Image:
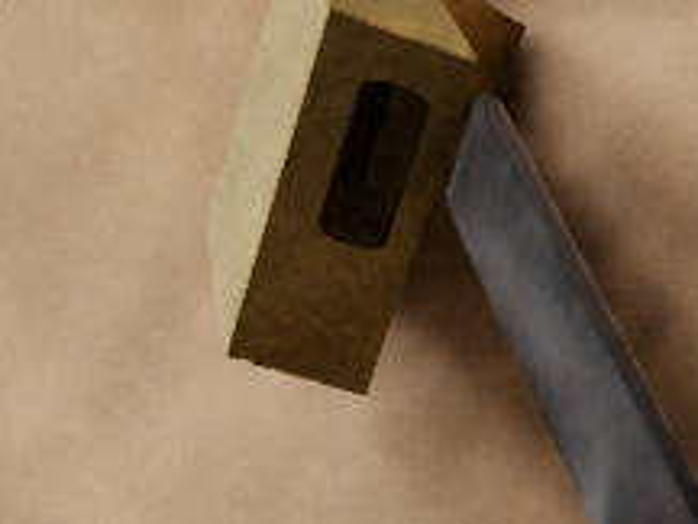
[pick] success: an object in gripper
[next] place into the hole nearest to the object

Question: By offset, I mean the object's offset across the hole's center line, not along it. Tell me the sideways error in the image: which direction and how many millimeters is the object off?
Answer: Right, 10.1 mm
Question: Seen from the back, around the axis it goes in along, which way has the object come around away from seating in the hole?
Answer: Counterclockwise
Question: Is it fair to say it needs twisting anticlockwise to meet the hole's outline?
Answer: No
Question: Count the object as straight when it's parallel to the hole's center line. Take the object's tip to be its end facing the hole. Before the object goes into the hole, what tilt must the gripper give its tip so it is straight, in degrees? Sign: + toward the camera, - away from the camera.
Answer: -13.2°
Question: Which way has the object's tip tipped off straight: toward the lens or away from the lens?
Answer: Toward the lens, by 13.2°.
